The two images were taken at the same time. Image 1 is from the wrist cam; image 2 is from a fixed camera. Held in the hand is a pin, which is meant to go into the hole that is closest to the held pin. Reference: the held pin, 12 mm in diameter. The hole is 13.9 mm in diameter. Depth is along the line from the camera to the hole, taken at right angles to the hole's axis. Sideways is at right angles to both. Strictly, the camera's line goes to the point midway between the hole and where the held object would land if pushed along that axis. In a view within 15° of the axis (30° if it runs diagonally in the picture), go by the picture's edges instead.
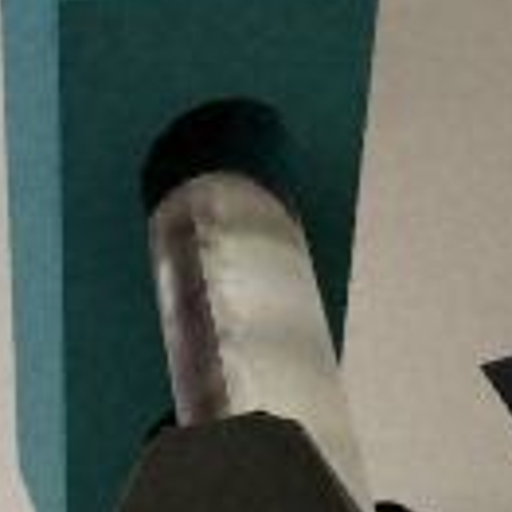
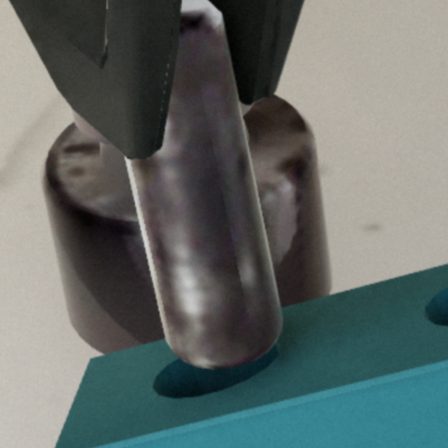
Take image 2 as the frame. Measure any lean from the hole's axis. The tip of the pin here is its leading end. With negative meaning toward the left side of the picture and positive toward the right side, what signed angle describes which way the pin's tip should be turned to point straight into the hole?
+8°
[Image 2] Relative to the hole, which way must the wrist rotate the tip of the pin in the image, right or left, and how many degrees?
Right, 8 degrees
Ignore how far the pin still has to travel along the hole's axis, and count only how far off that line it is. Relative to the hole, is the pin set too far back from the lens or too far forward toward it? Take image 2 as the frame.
Too far forward toward the lens, 1.5 mm.
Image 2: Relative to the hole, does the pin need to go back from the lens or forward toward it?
Back from the lens, 1.5 mm.
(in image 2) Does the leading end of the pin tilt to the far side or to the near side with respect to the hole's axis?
Far side
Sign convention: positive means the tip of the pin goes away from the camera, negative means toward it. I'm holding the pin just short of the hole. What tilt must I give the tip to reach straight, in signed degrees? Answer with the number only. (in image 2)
-12
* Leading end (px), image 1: (221, 218)
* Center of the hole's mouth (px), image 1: (223, 176)
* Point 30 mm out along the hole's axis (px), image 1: (362, 390)
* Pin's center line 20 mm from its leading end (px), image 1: (260, 398)
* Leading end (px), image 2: (226, 341)
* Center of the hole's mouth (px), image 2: (216, 366)
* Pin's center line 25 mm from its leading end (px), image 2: (181, 128)
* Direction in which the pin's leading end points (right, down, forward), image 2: [0.25, 0.91, 0.34]
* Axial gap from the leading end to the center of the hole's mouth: 2.6 mm
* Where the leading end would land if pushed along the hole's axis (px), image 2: (235, 364)
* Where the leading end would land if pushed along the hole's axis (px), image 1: (211, 201)
